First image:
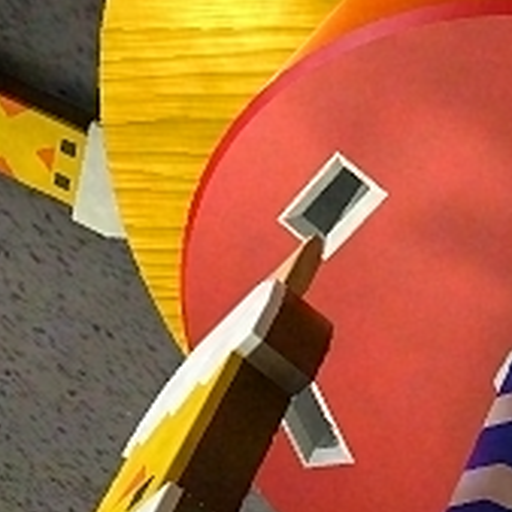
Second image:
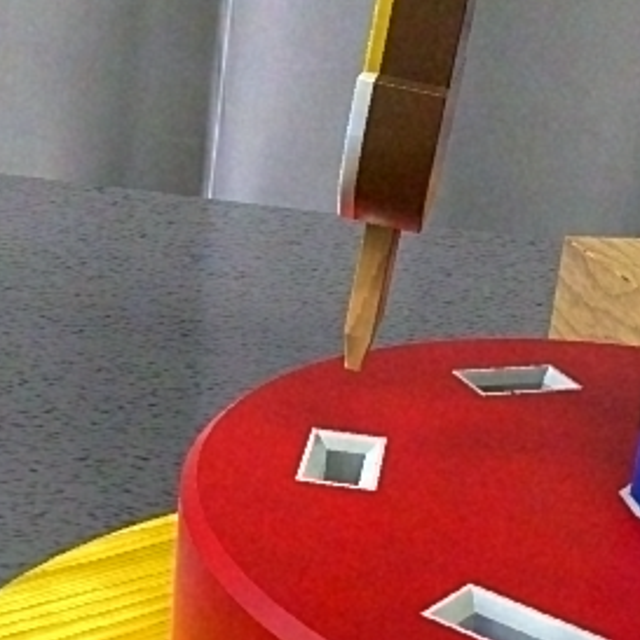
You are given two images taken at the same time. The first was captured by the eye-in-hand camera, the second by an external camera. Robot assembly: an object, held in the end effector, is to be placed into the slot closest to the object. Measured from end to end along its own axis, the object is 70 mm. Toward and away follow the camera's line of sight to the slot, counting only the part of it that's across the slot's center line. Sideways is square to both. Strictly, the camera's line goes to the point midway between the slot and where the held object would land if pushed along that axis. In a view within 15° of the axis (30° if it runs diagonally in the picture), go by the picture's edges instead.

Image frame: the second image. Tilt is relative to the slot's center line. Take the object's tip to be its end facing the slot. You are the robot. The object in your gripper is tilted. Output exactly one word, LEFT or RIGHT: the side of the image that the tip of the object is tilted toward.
LEFT
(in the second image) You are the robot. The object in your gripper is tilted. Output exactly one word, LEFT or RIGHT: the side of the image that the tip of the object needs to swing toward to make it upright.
RIGHT
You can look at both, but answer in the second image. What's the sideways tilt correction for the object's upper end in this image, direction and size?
Left, 4.7°
